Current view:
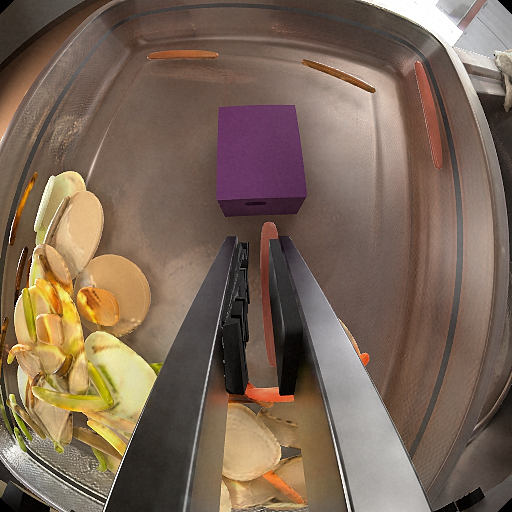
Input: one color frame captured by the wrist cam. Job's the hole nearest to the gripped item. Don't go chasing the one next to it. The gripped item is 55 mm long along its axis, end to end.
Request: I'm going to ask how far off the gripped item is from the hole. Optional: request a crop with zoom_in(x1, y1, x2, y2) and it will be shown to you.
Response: zoom_in(220, 170, 320, 270)
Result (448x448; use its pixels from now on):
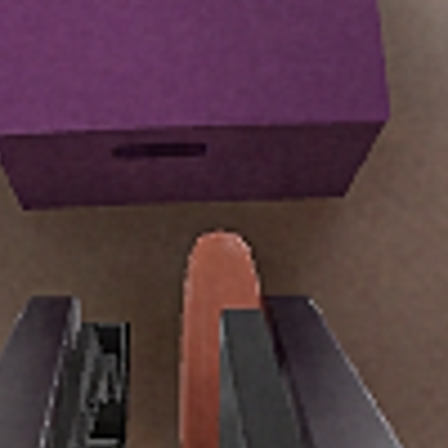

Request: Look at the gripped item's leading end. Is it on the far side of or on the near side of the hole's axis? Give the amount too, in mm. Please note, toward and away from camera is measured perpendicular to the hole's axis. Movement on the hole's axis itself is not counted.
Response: near side, 1 mm

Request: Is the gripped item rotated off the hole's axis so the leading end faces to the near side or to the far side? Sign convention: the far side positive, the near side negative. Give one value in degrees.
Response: -1.2

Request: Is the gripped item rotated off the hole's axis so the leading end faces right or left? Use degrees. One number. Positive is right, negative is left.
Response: -0.6

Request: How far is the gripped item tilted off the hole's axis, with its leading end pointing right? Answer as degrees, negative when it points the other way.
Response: -0.6

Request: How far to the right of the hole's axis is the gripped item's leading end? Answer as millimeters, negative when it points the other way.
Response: 5

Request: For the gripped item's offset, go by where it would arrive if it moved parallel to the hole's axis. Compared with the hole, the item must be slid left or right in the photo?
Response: Left

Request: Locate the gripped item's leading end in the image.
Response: (218, 232)

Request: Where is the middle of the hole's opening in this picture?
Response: (160, 150)

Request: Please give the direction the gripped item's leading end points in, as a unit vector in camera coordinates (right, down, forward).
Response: [-0.05, -0.99, 0.09]

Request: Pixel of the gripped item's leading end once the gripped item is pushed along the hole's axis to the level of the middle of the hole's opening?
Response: (213, 143)
